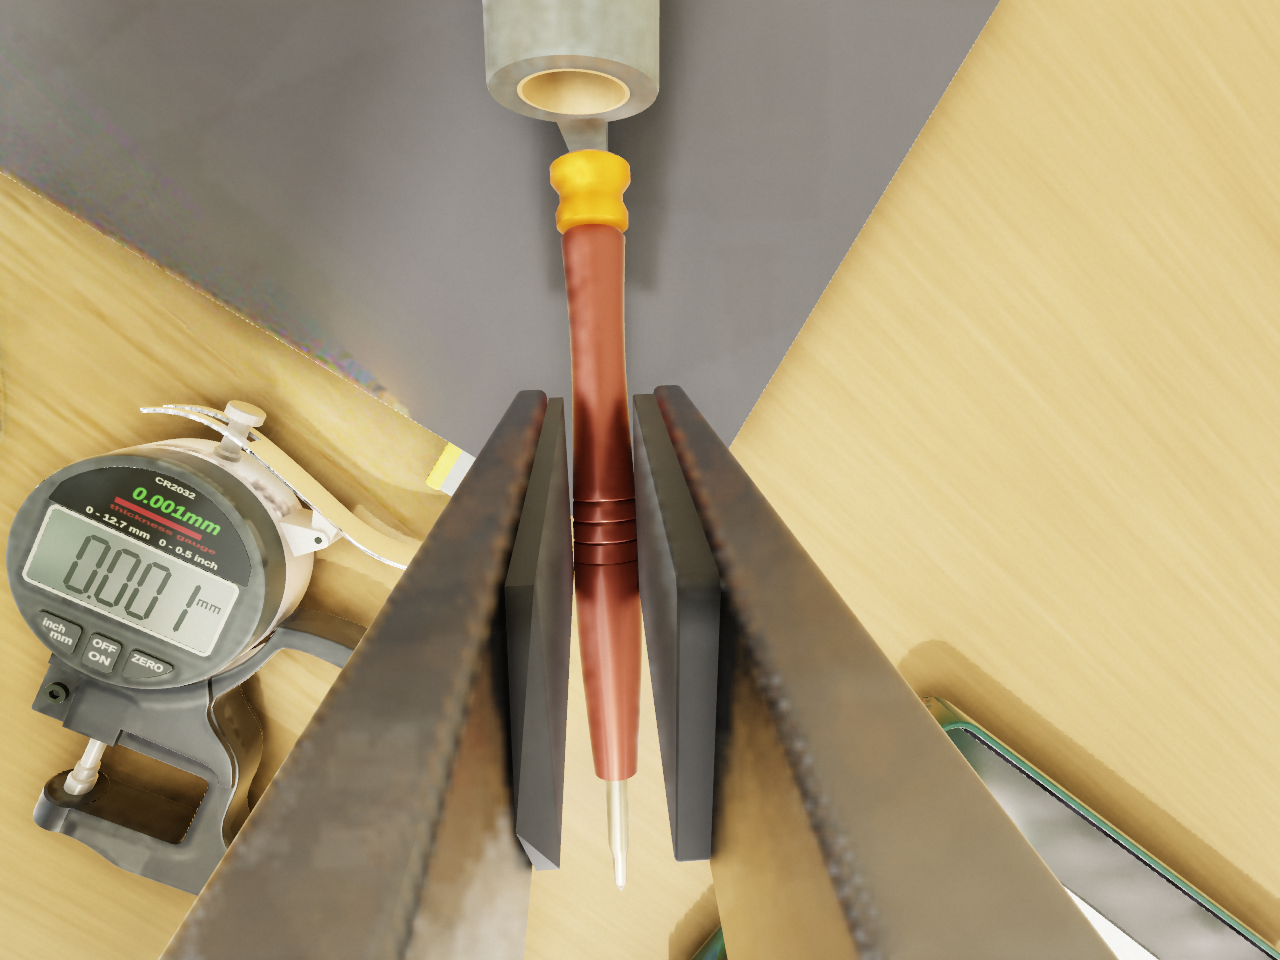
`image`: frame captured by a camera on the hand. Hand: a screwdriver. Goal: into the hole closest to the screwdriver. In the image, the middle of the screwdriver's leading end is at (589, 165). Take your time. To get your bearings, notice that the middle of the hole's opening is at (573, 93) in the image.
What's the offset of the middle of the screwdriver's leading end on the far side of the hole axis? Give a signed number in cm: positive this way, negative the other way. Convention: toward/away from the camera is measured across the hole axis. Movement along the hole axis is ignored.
0.81

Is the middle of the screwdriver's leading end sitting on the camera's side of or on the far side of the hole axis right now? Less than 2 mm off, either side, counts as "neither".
far side

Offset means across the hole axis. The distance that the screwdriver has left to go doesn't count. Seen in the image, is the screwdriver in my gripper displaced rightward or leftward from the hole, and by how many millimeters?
Rightward, 2.0 mm

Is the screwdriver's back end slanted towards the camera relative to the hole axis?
yes

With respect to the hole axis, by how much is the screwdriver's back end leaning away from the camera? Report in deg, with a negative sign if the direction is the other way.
-8

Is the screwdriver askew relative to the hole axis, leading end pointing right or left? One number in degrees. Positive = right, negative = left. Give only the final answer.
-1

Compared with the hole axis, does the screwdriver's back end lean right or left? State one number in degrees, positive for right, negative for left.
1
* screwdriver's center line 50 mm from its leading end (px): (604, 508)
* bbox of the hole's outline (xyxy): [521, 70, 625, 112]
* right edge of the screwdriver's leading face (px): (629, 165)
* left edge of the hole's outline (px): (521, 92)
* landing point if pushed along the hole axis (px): (589, 116)
